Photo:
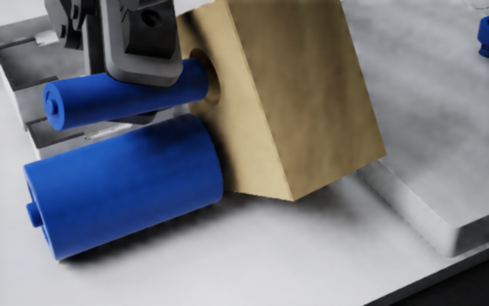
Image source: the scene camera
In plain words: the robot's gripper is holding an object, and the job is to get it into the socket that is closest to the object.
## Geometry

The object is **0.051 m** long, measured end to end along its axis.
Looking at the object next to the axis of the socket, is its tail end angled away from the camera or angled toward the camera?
Toward
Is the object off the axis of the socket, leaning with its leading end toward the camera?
No
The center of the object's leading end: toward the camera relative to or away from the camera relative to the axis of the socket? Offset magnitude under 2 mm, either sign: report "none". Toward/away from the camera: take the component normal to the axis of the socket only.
none
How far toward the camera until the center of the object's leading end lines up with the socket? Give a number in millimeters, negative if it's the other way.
-0.3
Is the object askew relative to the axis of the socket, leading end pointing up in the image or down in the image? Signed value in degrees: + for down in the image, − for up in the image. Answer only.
8
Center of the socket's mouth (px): x=204, y=77
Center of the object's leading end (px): x=197, y=79
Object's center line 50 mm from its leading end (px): x=52, y=107
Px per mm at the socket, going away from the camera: 1.2
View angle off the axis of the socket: 66 degrees
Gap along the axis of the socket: 2.8 mm
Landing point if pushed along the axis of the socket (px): x=204, y=76
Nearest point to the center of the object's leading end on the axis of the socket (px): x=197, y=79
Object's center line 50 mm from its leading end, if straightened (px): x=51, y=134
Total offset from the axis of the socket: 0.4 mm
